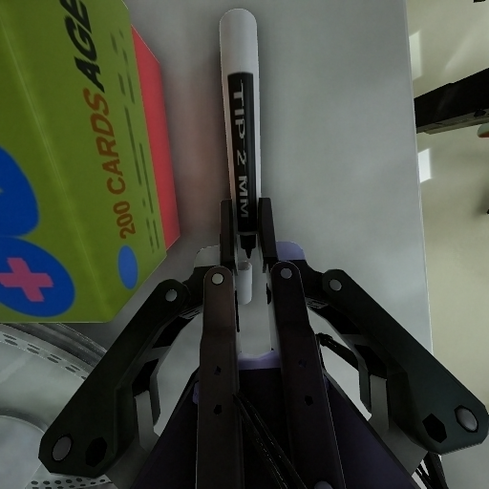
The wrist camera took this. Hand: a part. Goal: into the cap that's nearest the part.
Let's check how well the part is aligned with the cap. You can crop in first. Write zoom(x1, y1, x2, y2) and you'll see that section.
zoom(210, 180, 310, 280)
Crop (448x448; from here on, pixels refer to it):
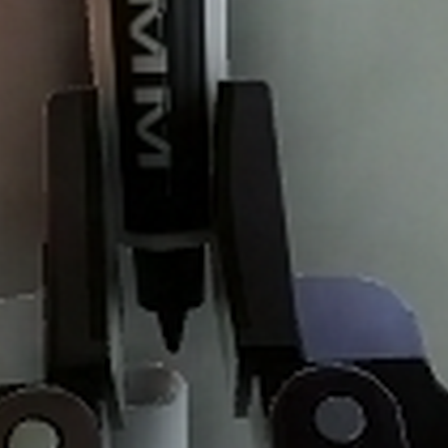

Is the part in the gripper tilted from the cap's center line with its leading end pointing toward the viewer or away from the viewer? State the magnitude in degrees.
0°

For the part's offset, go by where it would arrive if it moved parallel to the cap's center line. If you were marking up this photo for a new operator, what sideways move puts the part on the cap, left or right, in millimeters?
Left, 6.5 mm

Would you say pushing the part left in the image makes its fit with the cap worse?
No
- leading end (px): (173, 349)
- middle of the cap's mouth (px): (131, 384)
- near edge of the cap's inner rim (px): (131, 404)
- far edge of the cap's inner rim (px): (131, 365)
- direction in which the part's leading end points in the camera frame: [0.05, 0.93, 0.37]
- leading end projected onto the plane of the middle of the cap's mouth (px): (174, 389)
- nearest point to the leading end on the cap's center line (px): (129, 345)
